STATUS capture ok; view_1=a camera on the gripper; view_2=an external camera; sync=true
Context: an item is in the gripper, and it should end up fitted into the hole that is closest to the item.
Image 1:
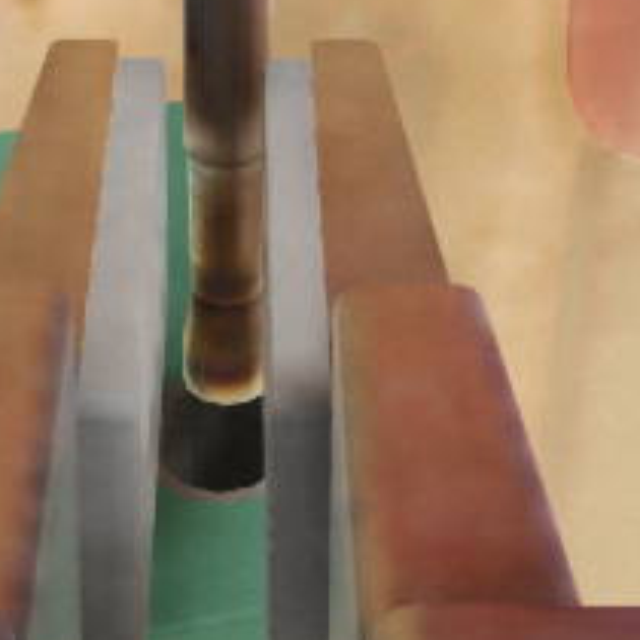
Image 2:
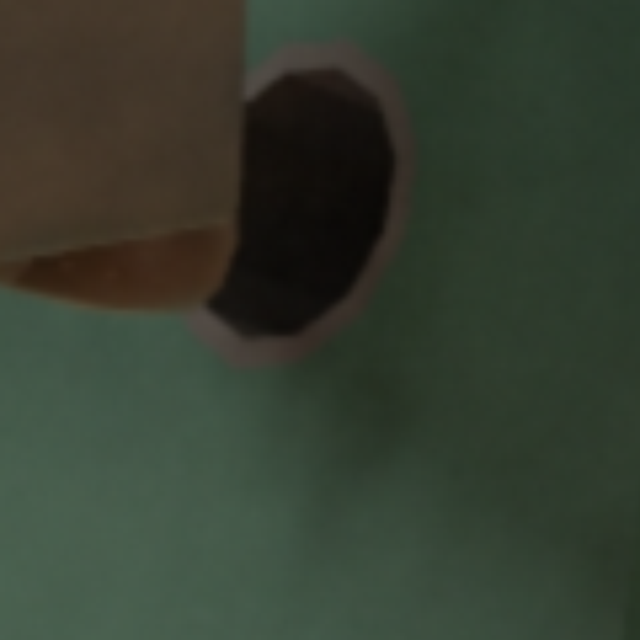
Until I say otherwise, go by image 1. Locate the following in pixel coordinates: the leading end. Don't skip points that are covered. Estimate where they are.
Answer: x=227, y=377
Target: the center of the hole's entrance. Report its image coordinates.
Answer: x=221, y=436
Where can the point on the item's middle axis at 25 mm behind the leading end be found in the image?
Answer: x=227, y=65
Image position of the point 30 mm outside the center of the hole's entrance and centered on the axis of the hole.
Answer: x=212, y=133
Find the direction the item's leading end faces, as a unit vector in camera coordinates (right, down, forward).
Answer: [0.02, 0.85, 0.52]
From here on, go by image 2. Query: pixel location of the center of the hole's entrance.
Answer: x=290, y=203
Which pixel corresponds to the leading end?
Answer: x=179, y=225
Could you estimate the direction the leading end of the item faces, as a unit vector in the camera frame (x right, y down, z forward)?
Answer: [0.76, 0.08, 0.65]
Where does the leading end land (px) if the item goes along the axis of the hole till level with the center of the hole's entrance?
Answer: x=263, y=258
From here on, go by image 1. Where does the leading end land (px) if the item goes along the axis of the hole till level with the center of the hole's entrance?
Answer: x=227, y=413
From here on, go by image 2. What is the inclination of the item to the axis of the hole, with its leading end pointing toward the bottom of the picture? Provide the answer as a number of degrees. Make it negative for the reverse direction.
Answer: -13.1
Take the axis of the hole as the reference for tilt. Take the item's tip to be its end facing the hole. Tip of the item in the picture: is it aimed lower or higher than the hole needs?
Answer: higher
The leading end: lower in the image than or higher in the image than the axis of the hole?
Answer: lower
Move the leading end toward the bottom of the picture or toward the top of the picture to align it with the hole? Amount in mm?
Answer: up, 2.0 mm
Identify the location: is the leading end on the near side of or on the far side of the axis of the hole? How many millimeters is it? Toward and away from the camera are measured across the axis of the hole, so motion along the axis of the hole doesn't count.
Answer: far side, 0.3 mm
